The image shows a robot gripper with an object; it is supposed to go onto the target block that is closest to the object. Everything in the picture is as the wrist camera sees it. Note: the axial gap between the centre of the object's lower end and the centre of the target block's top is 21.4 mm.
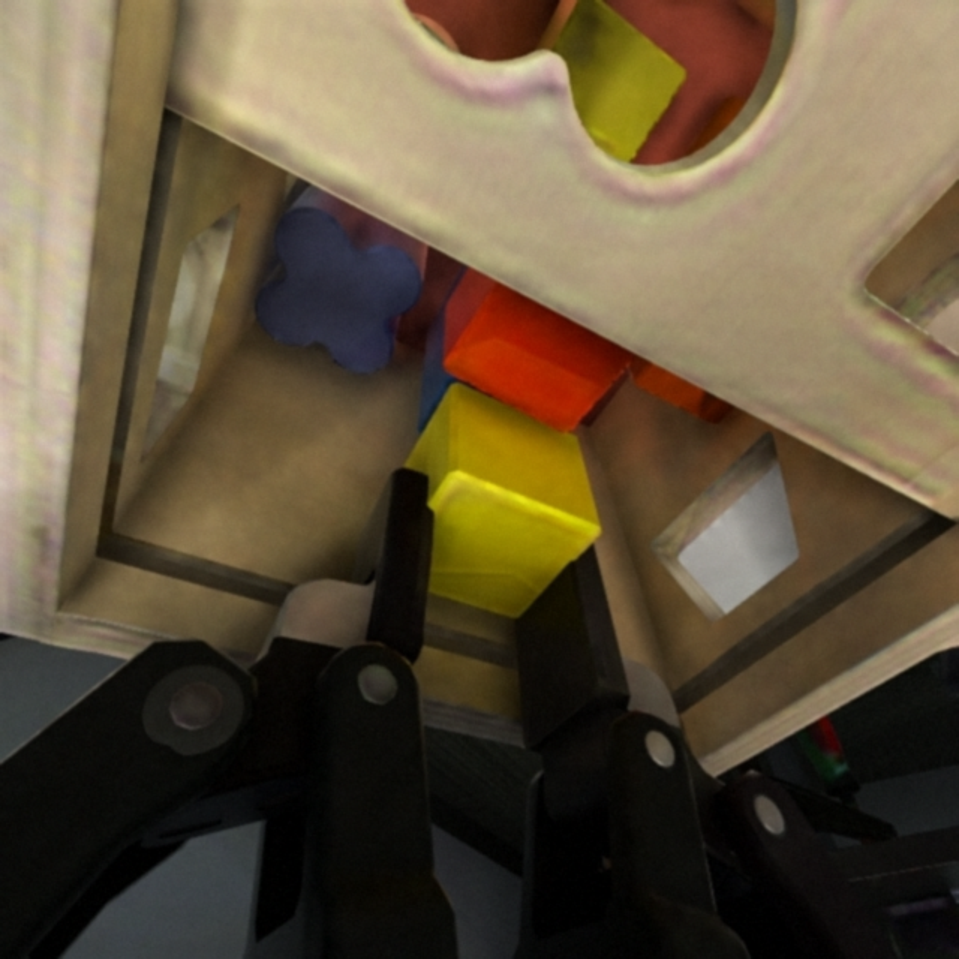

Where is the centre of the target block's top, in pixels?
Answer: (493, 414)

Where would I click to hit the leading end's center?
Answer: (484, 459)

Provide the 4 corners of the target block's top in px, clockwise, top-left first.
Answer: (470, 339), (576, 393), (513, 476), (415, 434)

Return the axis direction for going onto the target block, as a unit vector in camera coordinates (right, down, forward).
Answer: [-0.03, -0.63, 0.77]

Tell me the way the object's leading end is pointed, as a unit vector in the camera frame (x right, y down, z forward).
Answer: [-0.02, -0.66, 0.75]

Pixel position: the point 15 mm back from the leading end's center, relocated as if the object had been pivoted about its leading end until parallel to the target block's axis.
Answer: (487, 505)

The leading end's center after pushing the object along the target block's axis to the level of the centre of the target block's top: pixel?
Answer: (481, 406)

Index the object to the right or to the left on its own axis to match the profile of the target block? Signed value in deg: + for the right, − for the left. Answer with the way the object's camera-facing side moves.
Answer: 1

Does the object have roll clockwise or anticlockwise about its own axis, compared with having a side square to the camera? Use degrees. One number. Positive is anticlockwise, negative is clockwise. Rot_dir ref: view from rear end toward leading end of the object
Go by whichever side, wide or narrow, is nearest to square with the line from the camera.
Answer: -31

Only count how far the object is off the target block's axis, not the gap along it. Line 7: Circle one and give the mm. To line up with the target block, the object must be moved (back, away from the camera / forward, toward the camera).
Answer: Back, away from the camera, 2.4 mm

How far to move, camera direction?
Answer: 2.4 mm away from the camera.

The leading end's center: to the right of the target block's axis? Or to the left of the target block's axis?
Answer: left
